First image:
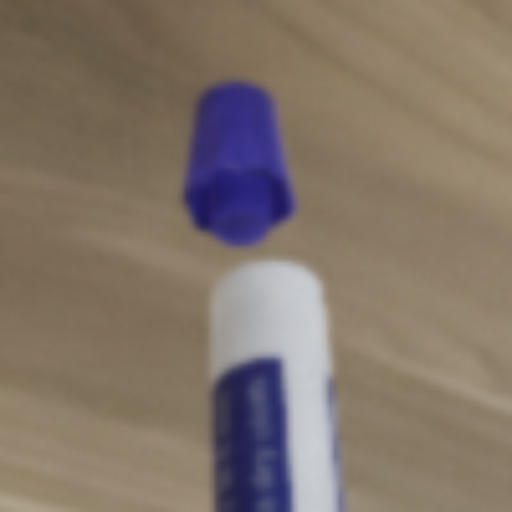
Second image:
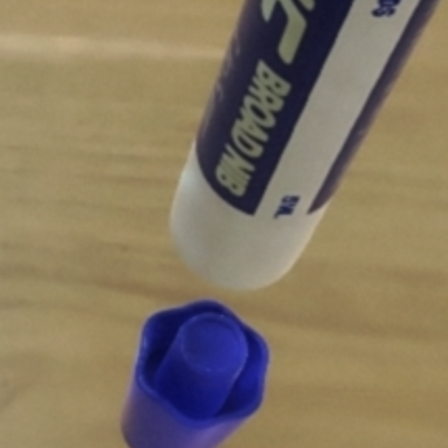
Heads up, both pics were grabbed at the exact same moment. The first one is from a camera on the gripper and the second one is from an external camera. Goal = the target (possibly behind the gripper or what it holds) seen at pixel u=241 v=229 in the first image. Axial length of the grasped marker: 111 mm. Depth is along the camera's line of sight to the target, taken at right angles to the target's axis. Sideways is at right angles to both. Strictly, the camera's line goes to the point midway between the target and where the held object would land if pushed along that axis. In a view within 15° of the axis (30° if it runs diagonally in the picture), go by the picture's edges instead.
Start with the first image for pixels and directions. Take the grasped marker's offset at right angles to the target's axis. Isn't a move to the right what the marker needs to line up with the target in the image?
No

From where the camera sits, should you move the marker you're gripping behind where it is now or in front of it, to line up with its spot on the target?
Behind

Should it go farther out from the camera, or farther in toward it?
Farther out from the camera, 6 mm.

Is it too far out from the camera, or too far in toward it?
Too far in toward the camera, 6 mm.
